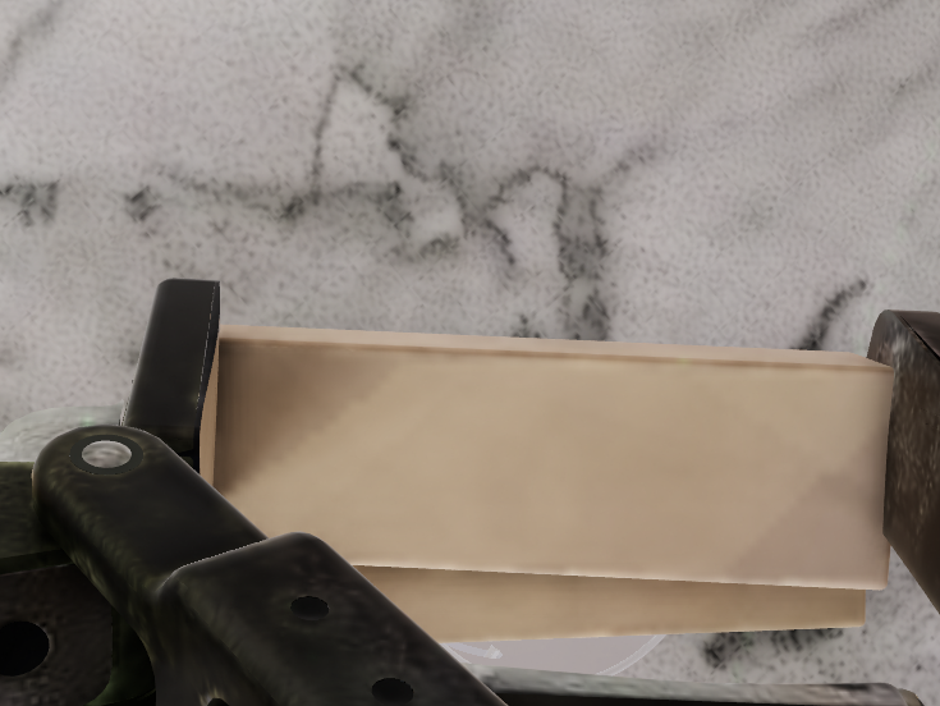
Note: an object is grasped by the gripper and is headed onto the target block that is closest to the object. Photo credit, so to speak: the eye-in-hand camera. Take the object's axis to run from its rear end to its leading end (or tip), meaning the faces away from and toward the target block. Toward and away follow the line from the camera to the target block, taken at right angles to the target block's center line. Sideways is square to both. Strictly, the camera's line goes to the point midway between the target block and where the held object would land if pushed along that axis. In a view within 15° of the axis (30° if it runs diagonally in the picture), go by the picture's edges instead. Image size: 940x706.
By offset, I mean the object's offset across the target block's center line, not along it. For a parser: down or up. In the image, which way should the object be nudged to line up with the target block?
down

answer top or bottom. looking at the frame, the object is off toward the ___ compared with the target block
top

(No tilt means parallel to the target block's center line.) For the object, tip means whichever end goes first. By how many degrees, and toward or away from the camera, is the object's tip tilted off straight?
7 degrees, away from the camera.

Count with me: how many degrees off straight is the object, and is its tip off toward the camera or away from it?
7 degrees, away from the camera.

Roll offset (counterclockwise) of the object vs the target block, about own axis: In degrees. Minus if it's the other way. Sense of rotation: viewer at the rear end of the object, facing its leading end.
-2

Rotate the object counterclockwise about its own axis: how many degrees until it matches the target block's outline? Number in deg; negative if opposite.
2

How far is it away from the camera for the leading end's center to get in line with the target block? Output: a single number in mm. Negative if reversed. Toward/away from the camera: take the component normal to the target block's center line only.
18

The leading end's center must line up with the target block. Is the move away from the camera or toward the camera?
away

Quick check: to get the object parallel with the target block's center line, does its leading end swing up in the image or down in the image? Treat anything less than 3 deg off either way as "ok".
down

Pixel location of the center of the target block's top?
(595, 543)

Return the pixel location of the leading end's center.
(523, 439)

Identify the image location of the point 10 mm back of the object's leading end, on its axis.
(539, 457)

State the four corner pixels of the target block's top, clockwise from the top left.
(302, 449), (872, 442), (870, 631), (300, 650)

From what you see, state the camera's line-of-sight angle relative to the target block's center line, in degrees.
25 deg

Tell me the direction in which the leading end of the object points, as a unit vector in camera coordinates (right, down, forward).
[0.03, -0.08, 1.00]

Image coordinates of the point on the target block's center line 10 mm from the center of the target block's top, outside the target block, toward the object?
(628, 559)

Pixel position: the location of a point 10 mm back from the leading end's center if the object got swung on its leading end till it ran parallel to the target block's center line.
(554, 450)

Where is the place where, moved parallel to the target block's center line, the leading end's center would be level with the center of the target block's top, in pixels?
(493, 429)

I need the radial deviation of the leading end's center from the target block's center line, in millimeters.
20 mm
